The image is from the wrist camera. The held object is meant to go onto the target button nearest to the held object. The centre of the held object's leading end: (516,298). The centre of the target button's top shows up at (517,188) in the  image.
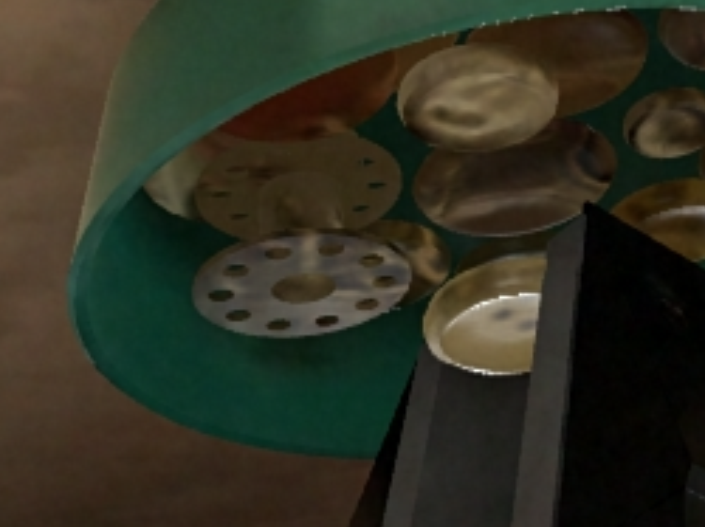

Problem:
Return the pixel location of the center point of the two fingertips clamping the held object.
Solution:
(595,345)
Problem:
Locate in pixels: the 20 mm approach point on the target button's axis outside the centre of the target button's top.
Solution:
(546,366)
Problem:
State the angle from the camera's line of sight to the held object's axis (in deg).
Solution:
61 degrees
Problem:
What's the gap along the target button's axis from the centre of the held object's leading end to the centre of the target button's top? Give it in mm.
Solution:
9.9 mm
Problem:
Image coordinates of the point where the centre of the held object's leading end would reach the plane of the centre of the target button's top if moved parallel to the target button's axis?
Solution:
(503,215)
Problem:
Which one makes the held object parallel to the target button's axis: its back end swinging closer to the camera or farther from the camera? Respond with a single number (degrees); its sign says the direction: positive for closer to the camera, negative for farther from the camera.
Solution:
-4
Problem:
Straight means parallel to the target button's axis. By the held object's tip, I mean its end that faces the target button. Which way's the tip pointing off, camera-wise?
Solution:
Away from the camera.
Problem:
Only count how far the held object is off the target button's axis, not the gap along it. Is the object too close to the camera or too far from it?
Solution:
Too far
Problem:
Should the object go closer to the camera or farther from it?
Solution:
Closer
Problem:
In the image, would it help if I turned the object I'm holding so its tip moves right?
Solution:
No
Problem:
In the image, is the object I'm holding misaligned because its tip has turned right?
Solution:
Yes
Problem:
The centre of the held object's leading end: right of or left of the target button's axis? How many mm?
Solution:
Left, 2.0 mm
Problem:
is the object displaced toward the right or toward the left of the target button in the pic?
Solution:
toward the left
